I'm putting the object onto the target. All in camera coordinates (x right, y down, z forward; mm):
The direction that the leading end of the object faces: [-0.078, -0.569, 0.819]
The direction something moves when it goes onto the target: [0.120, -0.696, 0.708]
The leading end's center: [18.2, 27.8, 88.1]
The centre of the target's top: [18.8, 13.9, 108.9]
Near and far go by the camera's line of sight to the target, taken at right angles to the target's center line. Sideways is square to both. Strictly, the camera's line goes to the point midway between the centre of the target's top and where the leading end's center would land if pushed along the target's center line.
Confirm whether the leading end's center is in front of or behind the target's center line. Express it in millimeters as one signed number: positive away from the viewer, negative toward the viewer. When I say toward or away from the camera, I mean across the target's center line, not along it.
-4
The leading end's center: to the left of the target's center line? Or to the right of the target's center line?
right
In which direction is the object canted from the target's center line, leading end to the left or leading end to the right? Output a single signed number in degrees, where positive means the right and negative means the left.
-12.5
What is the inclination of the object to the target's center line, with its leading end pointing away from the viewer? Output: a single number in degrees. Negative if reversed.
+8.3
